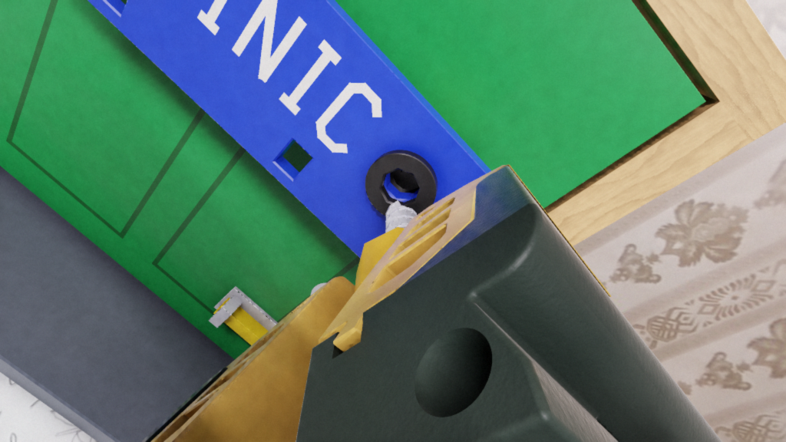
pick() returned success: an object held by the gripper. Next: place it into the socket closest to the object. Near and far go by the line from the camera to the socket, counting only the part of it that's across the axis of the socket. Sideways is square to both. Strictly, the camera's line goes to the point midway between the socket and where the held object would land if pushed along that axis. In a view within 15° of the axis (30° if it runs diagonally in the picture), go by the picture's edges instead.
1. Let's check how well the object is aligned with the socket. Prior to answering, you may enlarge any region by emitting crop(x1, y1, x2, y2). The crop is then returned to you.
crop(330, 130, 460, 260)
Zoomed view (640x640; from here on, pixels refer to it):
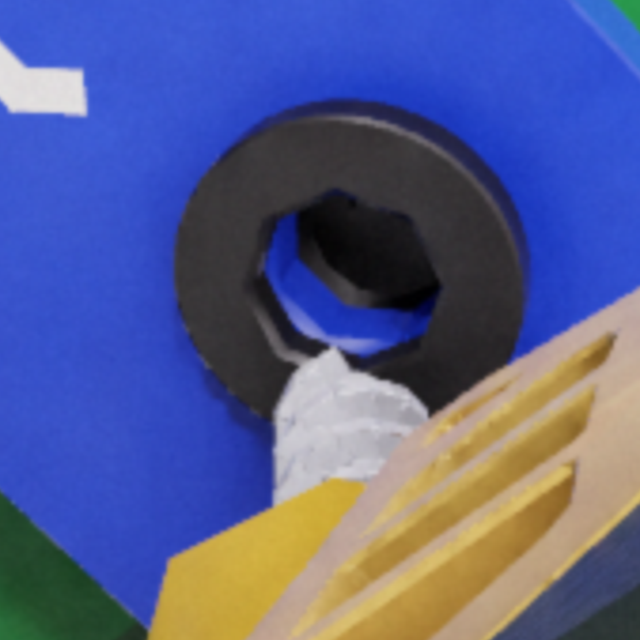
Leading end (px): (349, 408)
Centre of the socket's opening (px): (344, 289)
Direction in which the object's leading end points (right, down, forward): [-0.01, -0.53, 0.85]
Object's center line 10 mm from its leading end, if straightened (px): (314, 477)
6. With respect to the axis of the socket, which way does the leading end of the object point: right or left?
Left
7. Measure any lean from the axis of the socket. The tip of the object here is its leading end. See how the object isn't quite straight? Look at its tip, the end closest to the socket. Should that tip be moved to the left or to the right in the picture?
Right
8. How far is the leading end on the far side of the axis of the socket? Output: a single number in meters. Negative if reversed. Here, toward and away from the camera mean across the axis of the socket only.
0.006
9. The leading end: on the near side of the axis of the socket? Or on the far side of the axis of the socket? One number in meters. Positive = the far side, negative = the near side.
0.006
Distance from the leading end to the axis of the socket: 0.008 m
